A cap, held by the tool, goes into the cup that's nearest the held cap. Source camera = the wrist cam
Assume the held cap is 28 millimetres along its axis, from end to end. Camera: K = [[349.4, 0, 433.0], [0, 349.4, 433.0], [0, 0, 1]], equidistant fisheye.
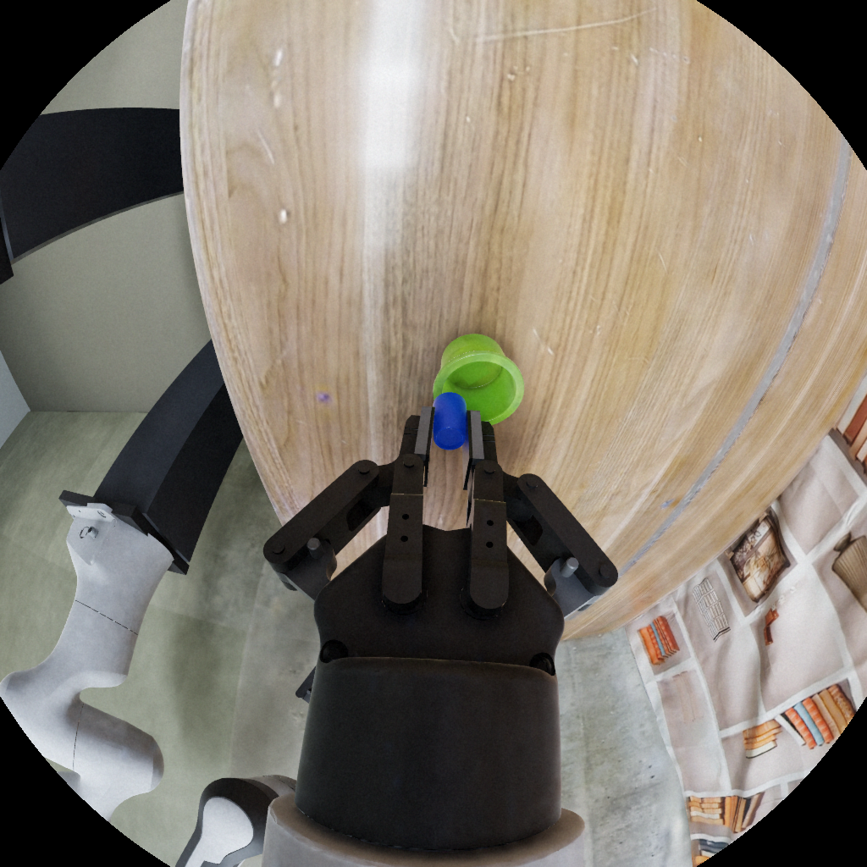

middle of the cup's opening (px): [479, 393]
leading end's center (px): [449, 405]
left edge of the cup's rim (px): [442, 399]
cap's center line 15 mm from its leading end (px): [449, 422]
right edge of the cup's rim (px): [516, 388]
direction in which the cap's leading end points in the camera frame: [0.04, -0.66, 0.75]
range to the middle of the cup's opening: 19.6 cm
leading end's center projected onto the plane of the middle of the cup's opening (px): [449, 401]
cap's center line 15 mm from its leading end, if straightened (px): [451, 423]
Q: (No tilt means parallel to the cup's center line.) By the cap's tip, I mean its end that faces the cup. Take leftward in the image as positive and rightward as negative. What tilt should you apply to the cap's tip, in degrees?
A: 3°
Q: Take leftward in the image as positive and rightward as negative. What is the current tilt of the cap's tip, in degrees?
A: -3°
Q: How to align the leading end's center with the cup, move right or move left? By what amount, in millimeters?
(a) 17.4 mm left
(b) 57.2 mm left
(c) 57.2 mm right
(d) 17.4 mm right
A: d
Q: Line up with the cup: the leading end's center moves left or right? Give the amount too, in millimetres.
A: 17.4 mm right
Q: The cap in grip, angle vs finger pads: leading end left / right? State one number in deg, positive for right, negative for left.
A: -1
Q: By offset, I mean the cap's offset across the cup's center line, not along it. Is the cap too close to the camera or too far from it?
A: Too far
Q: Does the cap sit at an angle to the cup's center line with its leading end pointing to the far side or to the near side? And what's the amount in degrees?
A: 2 degrees to the far side
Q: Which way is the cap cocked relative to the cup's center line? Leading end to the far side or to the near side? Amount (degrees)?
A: 2 degrees to the far side
